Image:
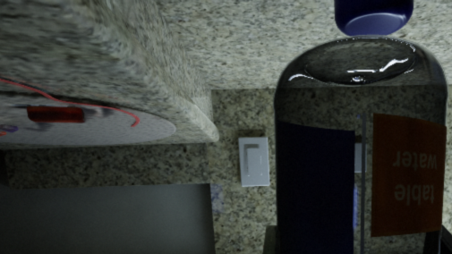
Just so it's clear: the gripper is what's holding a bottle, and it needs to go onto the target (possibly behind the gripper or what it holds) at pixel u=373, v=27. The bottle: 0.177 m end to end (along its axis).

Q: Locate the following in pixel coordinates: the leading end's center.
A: [358, 62]
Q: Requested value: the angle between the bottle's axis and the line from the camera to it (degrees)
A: 71.2°
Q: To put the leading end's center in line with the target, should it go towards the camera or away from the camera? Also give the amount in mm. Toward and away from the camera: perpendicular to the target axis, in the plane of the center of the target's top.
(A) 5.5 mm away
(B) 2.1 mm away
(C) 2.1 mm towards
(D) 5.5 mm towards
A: B
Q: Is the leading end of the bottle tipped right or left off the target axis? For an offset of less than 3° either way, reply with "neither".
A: neither
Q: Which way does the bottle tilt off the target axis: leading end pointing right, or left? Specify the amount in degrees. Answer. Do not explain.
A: Right, 1.3°
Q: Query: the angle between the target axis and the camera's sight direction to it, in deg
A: 68.2°
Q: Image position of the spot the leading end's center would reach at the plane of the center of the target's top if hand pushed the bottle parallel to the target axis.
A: [358, 26]
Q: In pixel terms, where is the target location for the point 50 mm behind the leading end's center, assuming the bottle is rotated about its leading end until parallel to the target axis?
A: [359, 188]
